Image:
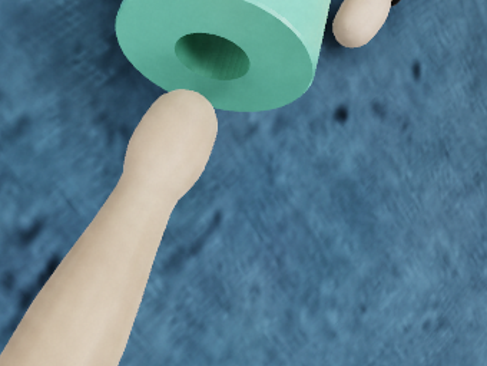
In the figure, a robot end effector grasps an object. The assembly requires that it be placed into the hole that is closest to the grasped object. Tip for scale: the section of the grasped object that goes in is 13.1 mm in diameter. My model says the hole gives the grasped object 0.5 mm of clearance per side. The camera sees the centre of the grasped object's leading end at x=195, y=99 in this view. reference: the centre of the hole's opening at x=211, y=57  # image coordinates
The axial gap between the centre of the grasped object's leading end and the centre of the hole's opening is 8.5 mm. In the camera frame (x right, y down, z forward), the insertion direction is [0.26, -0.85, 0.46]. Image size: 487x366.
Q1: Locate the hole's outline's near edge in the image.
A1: x=218, y=35
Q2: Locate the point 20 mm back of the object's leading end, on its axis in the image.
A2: x=148, y=190
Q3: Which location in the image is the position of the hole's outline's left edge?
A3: x=174, y=45
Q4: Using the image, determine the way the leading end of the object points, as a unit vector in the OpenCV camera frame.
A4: [0.37, -0.73, 0.58]
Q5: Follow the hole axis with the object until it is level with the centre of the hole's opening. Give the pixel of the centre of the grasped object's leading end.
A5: x=207, y=61
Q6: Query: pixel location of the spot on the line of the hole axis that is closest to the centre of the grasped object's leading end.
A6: x=199, y=96
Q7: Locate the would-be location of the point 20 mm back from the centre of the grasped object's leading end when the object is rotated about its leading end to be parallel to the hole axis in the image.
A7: x=162, y=202
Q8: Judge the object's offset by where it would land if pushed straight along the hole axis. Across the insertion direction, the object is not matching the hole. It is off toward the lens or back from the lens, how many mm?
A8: Back from the lens, 1.6 mm.
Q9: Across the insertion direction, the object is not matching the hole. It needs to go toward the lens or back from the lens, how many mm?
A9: Toward the lens, 1.6 mm.
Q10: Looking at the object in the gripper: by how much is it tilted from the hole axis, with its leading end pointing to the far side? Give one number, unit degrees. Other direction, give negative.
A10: 8
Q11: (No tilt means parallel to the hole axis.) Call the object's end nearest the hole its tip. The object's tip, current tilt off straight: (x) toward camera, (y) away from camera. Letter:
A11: y
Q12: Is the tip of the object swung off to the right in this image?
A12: Yes.
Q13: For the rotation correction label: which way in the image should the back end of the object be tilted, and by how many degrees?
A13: Right, 8°
